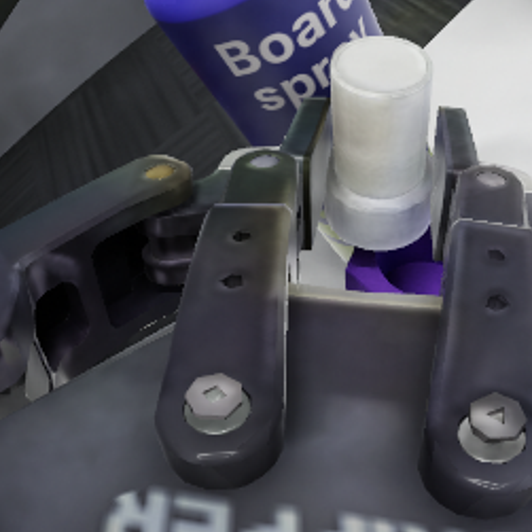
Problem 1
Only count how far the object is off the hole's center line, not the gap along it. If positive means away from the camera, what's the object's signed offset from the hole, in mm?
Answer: +6.3 mm

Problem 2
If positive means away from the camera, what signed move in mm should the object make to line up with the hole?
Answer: -6.3 mm

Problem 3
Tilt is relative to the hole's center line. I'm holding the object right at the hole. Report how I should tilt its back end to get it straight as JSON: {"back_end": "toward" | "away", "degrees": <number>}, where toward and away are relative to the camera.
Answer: {"back_end": "away", "degrees": 4.4}

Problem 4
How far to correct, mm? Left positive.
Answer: -15.1 mm

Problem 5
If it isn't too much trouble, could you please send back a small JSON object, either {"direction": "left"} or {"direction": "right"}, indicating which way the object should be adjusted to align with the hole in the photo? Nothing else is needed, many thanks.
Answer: {"direction": "right"}
